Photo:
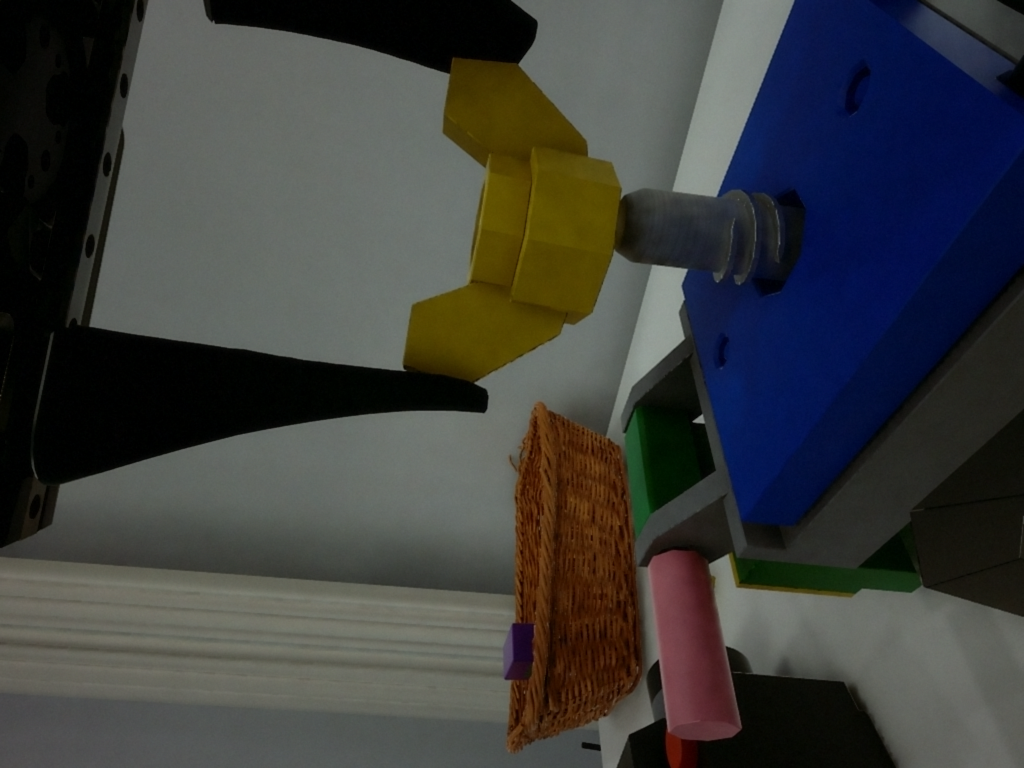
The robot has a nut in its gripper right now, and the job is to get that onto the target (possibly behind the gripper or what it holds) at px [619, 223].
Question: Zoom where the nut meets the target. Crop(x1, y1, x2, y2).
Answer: crop(340, 60, 690, 410)
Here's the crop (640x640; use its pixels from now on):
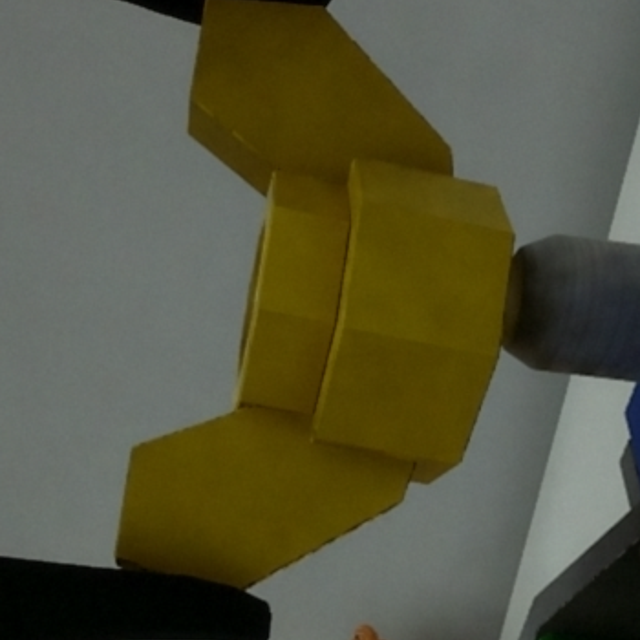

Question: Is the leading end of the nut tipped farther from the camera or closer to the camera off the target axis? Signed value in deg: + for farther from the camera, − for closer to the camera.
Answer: +4.0

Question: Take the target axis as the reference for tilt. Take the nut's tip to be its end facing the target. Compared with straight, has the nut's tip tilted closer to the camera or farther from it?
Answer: Farther from the camera.

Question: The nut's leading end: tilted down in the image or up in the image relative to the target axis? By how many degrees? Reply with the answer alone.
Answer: down, 4.0°

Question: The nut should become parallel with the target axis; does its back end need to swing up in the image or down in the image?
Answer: down
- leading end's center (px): [465, 342]
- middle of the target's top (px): [510, 298]
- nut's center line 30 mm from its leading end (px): [226, 295]
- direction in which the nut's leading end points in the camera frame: [0.98, 0.16, 0.14]
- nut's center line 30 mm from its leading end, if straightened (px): [224, 312]
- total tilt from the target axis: 5.7°
